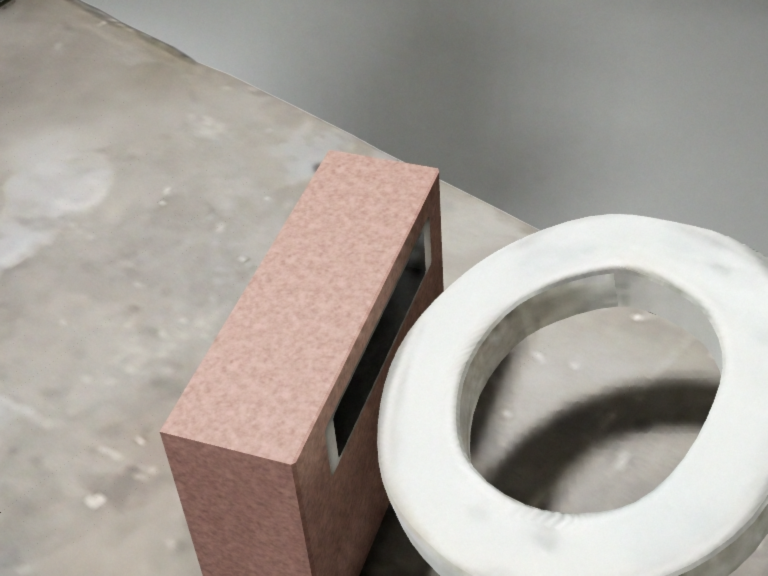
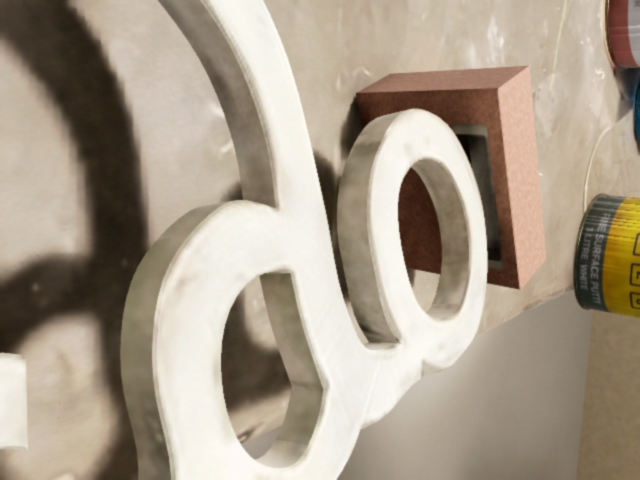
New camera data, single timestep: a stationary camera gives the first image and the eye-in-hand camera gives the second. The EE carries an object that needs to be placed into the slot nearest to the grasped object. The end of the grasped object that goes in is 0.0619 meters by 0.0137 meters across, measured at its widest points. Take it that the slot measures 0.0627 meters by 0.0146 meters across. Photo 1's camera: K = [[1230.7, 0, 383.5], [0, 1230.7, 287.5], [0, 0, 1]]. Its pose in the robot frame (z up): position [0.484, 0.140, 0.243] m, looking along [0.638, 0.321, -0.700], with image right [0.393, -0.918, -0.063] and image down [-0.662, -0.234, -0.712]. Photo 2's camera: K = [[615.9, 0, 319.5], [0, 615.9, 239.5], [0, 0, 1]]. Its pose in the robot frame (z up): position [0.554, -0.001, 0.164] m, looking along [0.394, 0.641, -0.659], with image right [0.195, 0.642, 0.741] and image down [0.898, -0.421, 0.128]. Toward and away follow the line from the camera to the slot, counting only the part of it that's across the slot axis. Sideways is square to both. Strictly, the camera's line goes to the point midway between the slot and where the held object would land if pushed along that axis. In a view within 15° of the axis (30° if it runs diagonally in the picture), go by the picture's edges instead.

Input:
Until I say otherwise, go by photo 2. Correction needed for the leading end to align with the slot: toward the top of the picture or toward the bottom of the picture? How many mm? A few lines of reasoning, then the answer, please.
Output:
Leading end at (465, 193), slot at (478, 199)
Gap along the axis ≈ 6.5 mm
Pushed straight in, it lands at (472, 187)
Its miss has a component of 13.6 px toward the top of the picture
Scale that way ≈ 2.24 px/mm
Offset = 13.6 / 2.24 = 6.1 mm
Final answer: down, 6.1 mm
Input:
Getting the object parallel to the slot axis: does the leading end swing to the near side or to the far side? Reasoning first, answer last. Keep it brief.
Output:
If it were straight, the object would be seen about 39° from end-on
It's seen about 31° from end-on
Its back end leans 39 - 31 = 8° to the near side, so its leading end points to the far side
Final answer: near side
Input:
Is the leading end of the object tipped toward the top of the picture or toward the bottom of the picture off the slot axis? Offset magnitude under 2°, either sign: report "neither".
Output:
neither
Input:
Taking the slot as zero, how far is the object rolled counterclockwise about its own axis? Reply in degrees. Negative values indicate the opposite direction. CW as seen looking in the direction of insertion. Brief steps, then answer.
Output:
Across its leading end, its midline runs from (459, 169) to (471, 216)
Matched to the slot, that would run from (463, 169) to (467, 216)
So it's rolled about 10° counterclockwise
Final answer: 10
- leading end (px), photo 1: (401, 368)
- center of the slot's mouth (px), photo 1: (383, 338)
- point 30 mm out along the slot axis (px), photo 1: (507, 364)
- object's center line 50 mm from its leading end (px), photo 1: (610, 417)
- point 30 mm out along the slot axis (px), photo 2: (445, 231)
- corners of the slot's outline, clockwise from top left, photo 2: (454, 134), (485, 134), (501, 261), (472, 257)
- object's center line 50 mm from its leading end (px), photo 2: (414, 238)
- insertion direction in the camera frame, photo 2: [0.63, -0.48, 0.61]
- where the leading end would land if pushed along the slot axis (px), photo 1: (375, 363)
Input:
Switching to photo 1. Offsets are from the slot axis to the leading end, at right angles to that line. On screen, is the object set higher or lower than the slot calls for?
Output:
lower
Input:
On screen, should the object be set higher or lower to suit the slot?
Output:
higher
